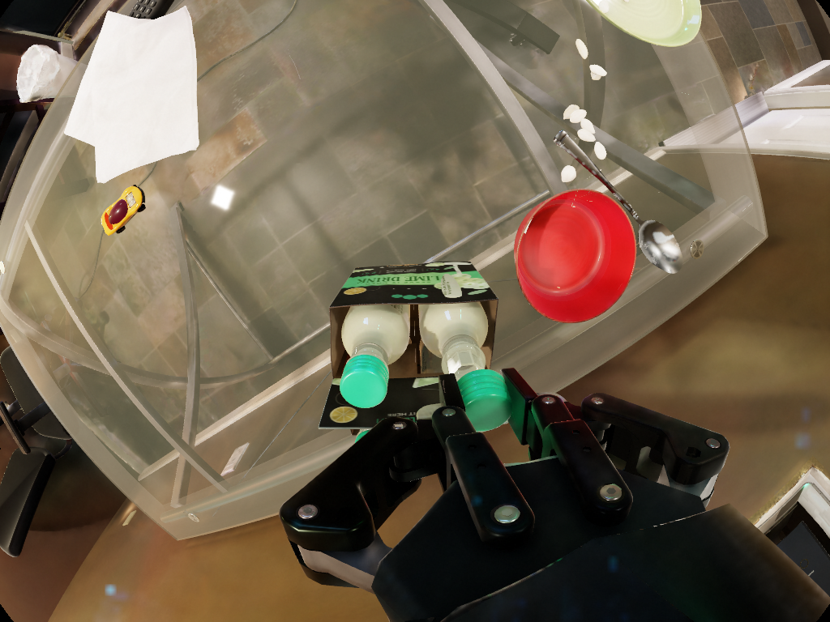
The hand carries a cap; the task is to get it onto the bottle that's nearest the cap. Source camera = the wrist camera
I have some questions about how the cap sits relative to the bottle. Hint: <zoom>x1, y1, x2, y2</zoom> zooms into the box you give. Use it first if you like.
<zoom>430, 310, 550, 430</zoom>
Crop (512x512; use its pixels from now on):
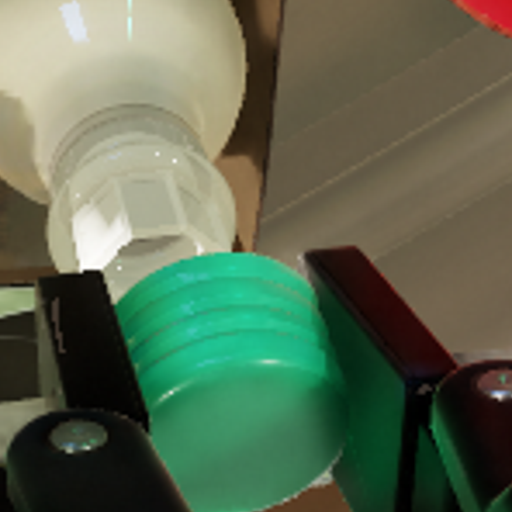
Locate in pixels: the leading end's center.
(208, 332)
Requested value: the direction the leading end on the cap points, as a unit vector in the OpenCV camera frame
[-0.04, -0.53, 0.85]
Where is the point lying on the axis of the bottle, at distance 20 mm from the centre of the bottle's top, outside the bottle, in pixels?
(184, 386)
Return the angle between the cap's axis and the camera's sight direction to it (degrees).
46
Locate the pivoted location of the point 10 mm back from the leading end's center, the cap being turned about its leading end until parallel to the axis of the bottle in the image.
(224, 384)
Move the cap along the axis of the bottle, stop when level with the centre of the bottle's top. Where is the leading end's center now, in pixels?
(184, 253)
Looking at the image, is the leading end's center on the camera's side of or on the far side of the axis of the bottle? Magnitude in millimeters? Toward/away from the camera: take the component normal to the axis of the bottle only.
5 mm to the camera's side
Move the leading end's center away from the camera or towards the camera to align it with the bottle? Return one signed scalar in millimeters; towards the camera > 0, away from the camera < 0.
-5
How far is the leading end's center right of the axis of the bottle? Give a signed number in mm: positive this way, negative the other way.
4
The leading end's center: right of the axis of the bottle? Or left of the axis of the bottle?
Right
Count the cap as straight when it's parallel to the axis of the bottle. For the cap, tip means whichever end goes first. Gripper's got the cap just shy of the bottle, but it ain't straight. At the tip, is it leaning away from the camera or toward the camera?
Toward
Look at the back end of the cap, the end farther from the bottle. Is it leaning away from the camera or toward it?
Away
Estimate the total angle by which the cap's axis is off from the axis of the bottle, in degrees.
11
